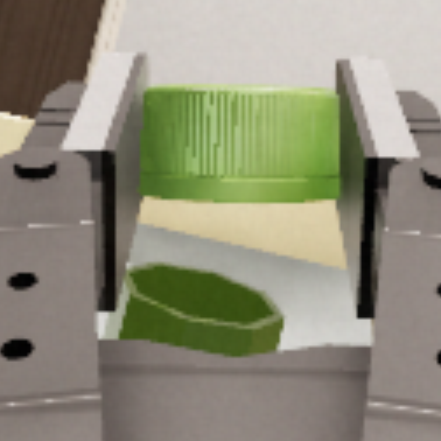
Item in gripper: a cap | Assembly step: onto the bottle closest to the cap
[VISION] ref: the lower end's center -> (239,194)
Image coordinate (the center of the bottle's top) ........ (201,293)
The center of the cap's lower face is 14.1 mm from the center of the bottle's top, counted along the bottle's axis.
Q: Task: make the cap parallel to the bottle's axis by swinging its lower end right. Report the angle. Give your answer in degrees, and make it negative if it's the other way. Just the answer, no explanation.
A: -13
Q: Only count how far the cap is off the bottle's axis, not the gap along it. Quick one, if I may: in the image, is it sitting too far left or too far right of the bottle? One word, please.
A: right
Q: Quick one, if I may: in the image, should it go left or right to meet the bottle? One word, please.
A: left
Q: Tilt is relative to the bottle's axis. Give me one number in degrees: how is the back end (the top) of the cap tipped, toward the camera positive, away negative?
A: -7°
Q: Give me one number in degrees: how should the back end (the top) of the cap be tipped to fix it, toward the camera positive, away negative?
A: +7°
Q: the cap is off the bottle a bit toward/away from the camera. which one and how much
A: away, 4.3 mm
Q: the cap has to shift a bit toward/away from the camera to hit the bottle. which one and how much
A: toward, 4.3 mm
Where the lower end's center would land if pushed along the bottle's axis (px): (216,288)
